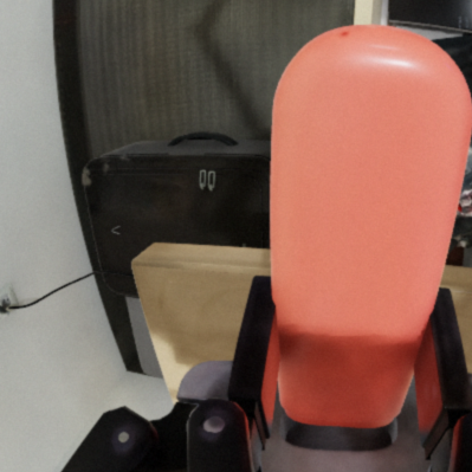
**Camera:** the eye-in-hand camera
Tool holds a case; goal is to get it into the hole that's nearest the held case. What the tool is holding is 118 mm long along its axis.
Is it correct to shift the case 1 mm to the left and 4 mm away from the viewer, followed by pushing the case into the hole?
No. That move goes the wrong way. Tilt the case's rear end 3.0 degrees to the left, pivoting on its leading end. Shift the case 1 mm to the left and 4 mm toward the viewer. Then guide it straight in.
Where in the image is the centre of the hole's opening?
x=338, y=425
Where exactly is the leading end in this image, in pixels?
x=340, y=405
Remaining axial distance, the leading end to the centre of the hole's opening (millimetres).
8 mm
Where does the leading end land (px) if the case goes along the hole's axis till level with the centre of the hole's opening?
x=340, y=415
